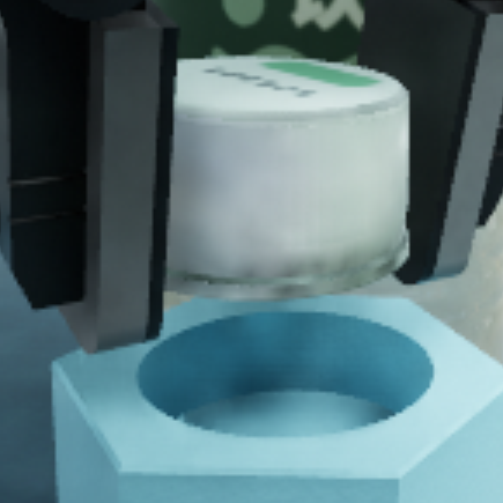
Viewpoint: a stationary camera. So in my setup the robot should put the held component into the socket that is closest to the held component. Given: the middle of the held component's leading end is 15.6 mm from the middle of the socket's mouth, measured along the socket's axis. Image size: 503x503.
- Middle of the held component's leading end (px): (265, 248)
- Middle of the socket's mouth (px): (289, 366)
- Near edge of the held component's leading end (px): (262, 302)
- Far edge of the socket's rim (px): (288, 310)
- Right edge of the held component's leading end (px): (408, 247)
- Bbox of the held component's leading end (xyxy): [114, 205, 407, 302]
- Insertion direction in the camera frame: [-0.08, 0.96, 0.28]
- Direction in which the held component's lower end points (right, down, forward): [-0.07, 0.96, 0.28]
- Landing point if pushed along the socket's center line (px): (264, 369)
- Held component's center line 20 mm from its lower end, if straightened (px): (266, 82)
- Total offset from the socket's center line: 3 mm
